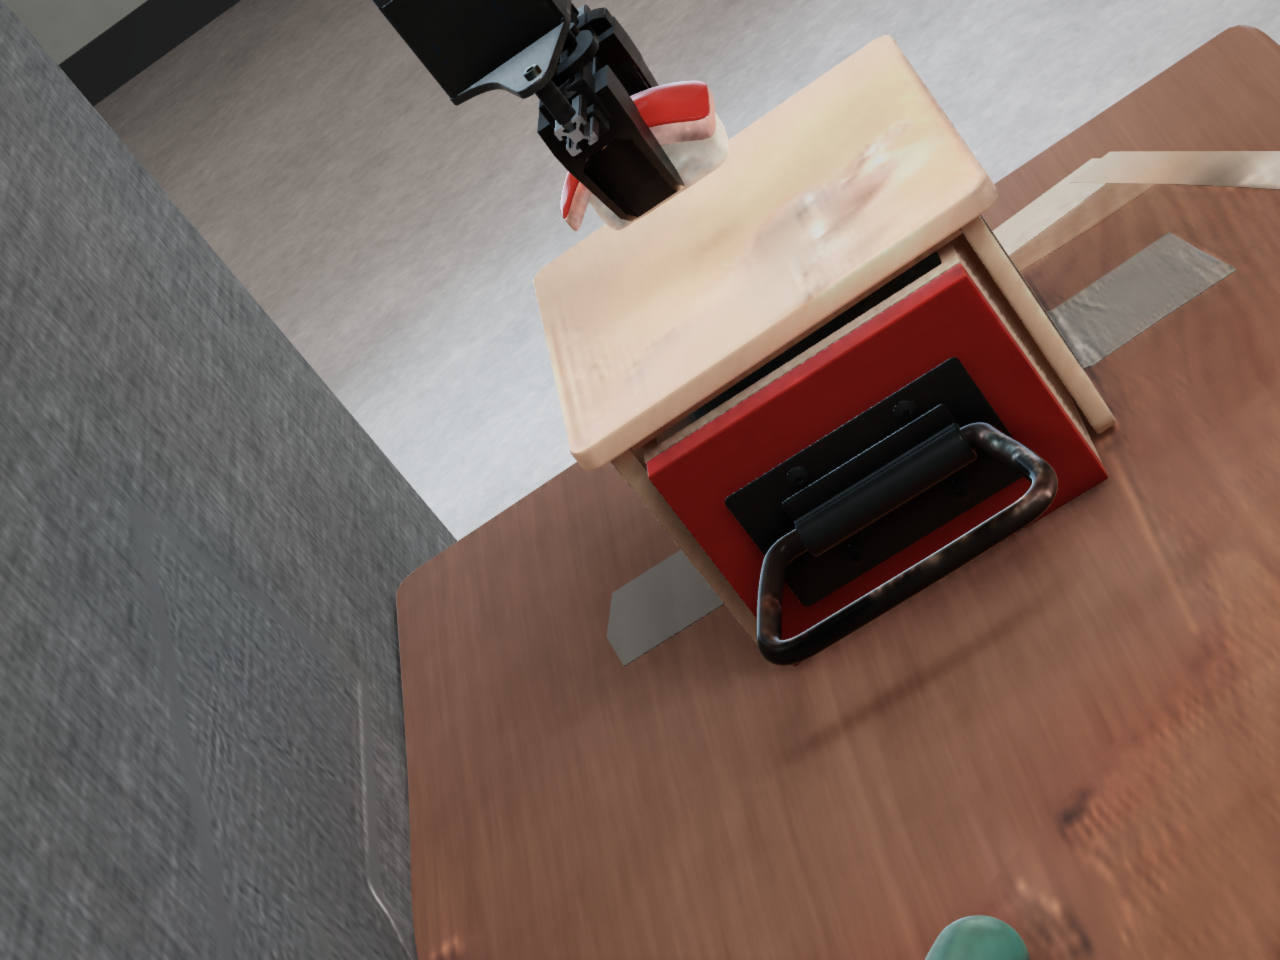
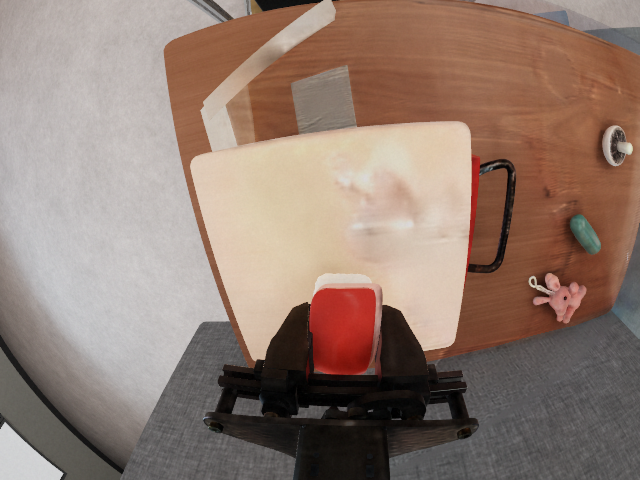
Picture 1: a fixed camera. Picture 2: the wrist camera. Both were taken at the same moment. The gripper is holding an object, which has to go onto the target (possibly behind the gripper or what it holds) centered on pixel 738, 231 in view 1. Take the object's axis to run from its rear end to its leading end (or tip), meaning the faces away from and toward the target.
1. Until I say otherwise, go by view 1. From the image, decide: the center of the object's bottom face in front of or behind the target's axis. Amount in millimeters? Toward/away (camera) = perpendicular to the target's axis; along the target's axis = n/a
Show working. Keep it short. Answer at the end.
View 1: leading end at (671, 183), target at (738, 231)
View 2: leading end at (343, 310), target at (343, 269)
Let g be the gap along the axis, d the offset away from view 1's camera, and s the offset to the right in view 1
s ≈ -8.8 mm
In view 1 it looks 25.6 mm out along the axis: 0.92 g + 0.38 d = 25.6
In view 2 it looks -1.0 mm across the axis (right is positive): -0.99 d - 0.16 s = -1.0
Solving: g = 26.8 mm, d = 2.4 mm
Final answer: Behind, 2.4 mm
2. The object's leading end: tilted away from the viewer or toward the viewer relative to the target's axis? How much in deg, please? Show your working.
If it were straight, the object would be seen about 69° from end-on
It's seen about 71° from end-on
Its rear end leans 71 - 69 = 2° away from the viewer, so its leading end points toward the viewer
Final answer: Toward, 2 degrees
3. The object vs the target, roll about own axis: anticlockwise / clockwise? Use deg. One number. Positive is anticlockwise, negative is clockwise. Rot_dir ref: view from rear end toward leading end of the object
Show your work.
Across its leading end, its midline runs from (613, 221) to (730, 145)
Matched to the target, that would run from (613, 225) to (729, 142)
So it's rolled about 7° clockwise
Final answer: -7
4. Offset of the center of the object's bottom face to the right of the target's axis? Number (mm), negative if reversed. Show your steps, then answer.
Leading end at (671, 183), target at (738, 231)
Gap along the axis ≈ 26.7 mm
Pushed straight on, it lands at (715, 244)
Its miss has a component of 26.4 px to the left
Scale that way ≈ 3.0 px/mm
Offset = 26.4 / 3.0 = 8.8 mm
Final answer: -8.8
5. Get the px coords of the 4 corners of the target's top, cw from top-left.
(528, 274), (887, 28), (990, 178), (570, 460)
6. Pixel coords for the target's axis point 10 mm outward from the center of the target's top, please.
(722, 208)
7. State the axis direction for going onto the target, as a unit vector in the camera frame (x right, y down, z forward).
[0.56, 0.71, 0.43]
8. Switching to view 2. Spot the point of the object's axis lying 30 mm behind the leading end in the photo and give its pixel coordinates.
(342, 353)
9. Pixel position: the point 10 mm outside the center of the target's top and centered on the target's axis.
(343, 278)
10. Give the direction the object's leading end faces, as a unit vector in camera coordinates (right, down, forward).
[0.08, -0.43, 0.90]
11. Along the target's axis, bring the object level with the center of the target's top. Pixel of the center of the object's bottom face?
(342, 282)
